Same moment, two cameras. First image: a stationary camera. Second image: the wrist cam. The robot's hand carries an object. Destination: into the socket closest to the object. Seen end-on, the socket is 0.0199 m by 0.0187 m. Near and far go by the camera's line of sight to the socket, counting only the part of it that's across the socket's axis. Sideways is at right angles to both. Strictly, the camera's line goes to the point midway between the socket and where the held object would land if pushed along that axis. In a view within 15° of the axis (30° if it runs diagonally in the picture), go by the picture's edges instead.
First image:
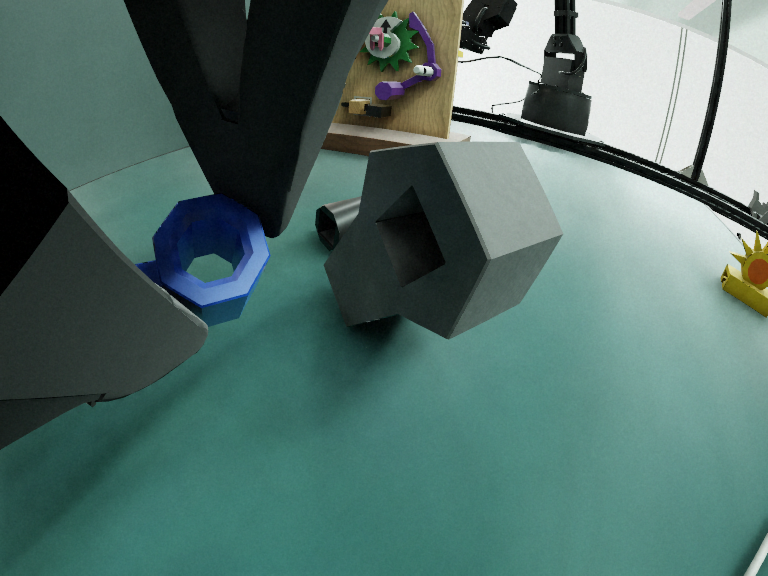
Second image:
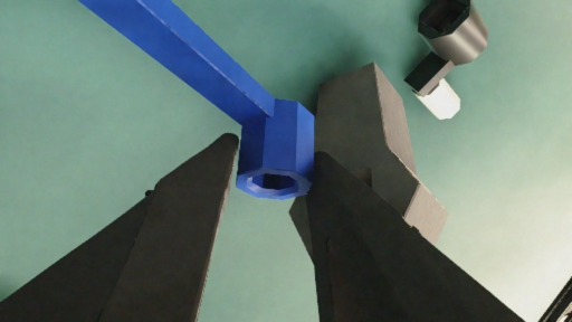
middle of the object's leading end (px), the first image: [256, 254]
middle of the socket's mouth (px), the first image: [406, 240]
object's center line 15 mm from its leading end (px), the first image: [178, 273]
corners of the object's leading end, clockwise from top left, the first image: [257, 205], [273, 263], [257, 294], [244, 248]
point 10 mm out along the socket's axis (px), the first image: [370, 249]
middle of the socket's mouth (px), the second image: [346, 199]
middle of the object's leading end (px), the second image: [295, 164]
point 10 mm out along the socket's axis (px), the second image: [331, 188]
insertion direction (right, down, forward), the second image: [0.60, 0.41, 0.69]
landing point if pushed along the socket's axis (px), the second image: [357, 207]
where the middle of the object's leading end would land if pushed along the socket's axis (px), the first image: [408, 218]
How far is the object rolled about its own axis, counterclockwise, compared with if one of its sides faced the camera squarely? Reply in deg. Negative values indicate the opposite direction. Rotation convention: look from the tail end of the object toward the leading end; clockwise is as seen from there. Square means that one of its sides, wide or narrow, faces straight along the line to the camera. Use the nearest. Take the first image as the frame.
+18.1
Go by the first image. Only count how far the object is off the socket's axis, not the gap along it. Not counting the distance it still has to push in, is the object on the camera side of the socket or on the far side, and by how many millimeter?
On the camera side, 2.6 mm.
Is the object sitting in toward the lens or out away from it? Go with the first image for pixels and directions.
in
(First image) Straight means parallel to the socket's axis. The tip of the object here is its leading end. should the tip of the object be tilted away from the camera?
no
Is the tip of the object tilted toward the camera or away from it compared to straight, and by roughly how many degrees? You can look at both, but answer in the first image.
Away from the camera, 1.6°
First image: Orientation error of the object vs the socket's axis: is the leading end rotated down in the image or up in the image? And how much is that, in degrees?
down, 1.8 degrees
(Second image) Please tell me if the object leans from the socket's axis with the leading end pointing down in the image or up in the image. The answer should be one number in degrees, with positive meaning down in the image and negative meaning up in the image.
-0.7
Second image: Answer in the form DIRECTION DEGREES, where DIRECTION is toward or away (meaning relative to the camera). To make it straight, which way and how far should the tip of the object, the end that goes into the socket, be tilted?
toward 2.3
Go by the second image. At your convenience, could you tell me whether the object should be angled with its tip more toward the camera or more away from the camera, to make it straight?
Toward
